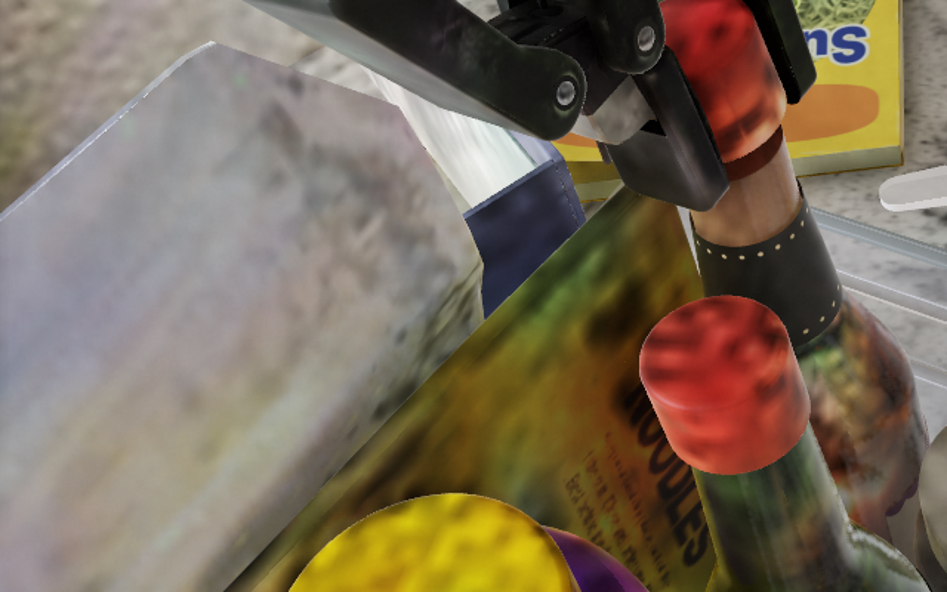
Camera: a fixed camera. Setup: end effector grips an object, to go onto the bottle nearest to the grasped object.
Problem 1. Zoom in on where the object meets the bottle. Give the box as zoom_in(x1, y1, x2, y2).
zoom_in(540, 0, 790, 250)
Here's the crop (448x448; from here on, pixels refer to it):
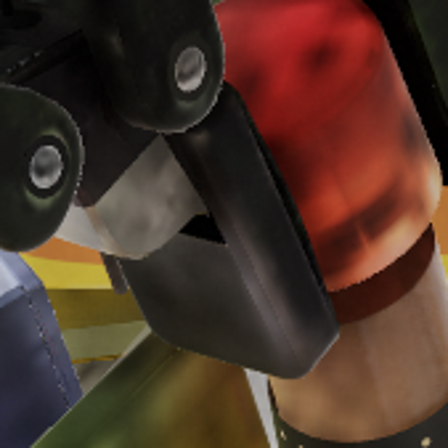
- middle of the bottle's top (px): [334, 255]
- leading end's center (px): [321, 209]
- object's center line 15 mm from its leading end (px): [278, 104]
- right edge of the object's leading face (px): [439, 166]
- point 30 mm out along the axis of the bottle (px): [270, 39]
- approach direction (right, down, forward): [0.31, 0.65, 0.69]
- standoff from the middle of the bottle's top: 6.4 mm
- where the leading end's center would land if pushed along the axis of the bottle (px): [334, 253]

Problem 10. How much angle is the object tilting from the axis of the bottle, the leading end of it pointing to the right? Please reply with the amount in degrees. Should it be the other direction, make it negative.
4.2

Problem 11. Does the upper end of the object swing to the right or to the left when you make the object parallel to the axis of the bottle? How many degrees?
4.2 degrees right

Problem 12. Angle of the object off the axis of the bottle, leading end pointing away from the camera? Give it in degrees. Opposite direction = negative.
-1.0
